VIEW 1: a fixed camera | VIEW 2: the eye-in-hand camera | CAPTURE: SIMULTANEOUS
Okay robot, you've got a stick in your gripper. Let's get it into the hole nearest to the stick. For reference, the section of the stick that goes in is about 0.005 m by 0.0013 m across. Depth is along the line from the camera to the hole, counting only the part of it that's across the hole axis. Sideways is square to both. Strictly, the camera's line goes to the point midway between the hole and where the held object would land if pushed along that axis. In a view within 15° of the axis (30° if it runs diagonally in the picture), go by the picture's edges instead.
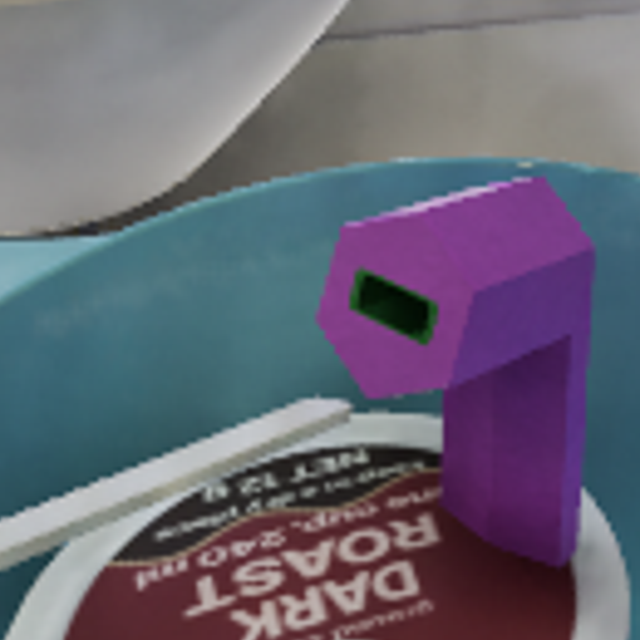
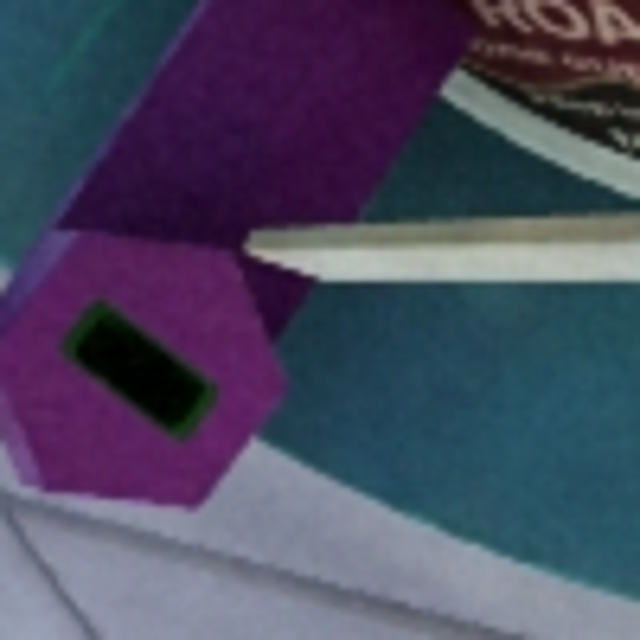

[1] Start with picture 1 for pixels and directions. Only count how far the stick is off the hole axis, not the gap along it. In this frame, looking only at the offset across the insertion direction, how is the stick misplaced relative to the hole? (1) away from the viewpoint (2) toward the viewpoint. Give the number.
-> 1

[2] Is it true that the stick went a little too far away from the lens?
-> Yes

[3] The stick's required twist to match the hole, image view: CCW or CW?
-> CW

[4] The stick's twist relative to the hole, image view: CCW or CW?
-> CCW

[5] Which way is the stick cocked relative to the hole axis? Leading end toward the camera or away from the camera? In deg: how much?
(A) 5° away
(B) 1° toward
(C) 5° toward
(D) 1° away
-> C
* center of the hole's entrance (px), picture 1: [393, 306]
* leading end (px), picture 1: [332, 408]
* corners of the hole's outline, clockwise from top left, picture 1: [364, 272], [432, 304], [422, 340], [355, 307]
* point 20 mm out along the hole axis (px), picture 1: [194, 378]
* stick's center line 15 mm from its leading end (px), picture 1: [169, 474]
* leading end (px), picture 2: [289, 255]
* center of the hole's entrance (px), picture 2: [140, 370]
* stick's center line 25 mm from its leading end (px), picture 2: [406, 254]
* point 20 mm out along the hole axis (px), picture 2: [186, 375]
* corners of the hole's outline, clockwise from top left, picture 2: [105, 308], [209, 387], [175, 432], [70, 353]
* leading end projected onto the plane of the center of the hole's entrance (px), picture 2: [288, 255]
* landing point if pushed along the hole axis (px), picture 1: [337, 406]
